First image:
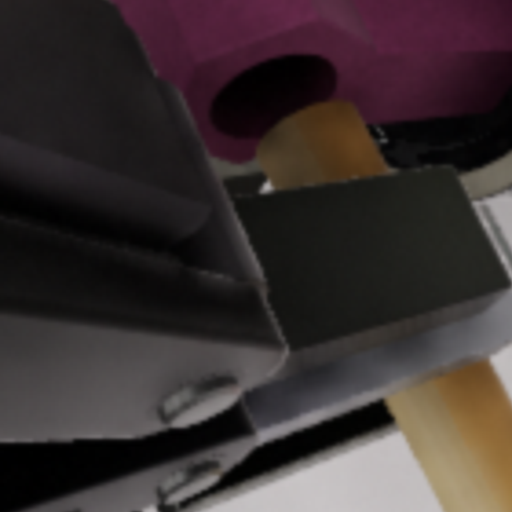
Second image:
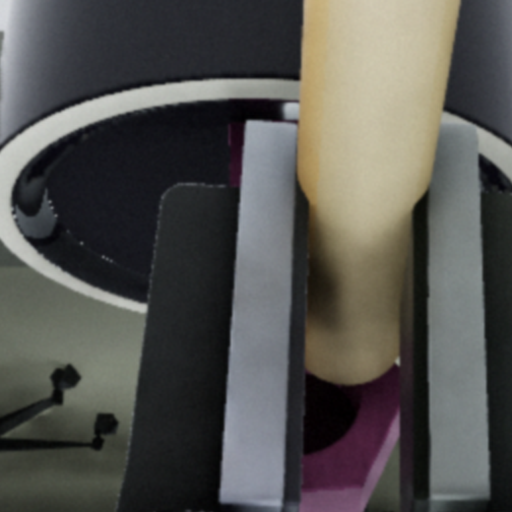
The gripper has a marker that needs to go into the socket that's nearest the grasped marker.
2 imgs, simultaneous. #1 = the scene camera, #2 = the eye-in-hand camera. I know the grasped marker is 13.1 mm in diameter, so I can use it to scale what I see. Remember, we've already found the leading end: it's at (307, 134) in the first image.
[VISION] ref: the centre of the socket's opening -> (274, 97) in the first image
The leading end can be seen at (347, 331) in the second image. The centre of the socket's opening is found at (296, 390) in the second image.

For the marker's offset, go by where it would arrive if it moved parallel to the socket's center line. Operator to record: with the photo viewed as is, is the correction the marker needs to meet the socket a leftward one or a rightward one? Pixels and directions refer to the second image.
Leftward
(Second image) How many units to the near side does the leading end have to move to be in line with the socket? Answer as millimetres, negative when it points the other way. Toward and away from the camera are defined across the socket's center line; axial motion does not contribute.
+7
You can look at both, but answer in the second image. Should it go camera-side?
Yes.
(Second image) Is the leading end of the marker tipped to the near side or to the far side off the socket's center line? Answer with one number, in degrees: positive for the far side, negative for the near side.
-5
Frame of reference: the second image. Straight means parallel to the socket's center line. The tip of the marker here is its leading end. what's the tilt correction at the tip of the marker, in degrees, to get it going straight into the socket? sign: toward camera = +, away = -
-5°
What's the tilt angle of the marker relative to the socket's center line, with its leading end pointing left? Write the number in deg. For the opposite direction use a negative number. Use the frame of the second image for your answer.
+2
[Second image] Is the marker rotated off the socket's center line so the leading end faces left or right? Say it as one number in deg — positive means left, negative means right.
+2
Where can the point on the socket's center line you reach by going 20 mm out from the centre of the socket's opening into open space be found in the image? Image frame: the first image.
(343, 250)
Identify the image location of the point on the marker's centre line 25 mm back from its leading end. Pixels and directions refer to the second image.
(359, 218)
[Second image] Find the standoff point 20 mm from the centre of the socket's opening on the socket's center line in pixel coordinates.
(292, 327)
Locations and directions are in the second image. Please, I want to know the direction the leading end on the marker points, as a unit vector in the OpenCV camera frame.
[-0.06, 0.52, 0.86]
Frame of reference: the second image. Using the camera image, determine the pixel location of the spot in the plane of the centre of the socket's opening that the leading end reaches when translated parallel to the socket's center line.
(347, 335)
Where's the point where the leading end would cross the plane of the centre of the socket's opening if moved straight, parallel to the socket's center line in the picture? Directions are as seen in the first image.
(303, 127)
